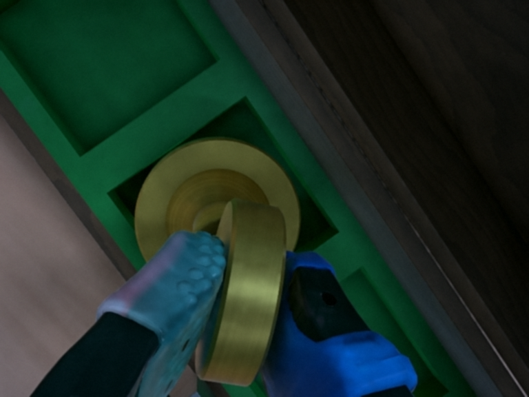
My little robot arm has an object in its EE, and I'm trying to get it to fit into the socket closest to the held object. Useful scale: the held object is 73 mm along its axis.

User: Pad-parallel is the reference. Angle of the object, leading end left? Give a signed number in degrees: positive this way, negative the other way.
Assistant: 0
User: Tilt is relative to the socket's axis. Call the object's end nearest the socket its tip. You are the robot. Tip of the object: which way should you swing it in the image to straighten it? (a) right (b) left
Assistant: a
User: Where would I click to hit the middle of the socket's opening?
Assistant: (225, 212)
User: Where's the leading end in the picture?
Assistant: (217, 216)
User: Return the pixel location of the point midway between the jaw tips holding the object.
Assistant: (241, 252)
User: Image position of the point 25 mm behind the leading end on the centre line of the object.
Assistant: (224, 239)
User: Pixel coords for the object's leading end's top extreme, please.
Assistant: (217, 136)
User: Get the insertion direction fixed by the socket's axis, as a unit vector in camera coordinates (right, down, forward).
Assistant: [-0.09, -0.08, 0.99]
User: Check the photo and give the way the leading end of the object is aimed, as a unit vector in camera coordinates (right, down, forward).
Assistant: [-0.13, -0.17, 0.98]
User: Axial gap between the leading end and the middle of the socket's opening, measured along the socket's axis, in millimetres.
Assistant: Hard to tell from nearly end-on: about 0 to 15 mm. A side view would help.
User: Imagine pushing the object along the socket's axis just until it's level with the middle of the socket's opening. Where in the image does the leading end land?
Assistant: (217, 214)
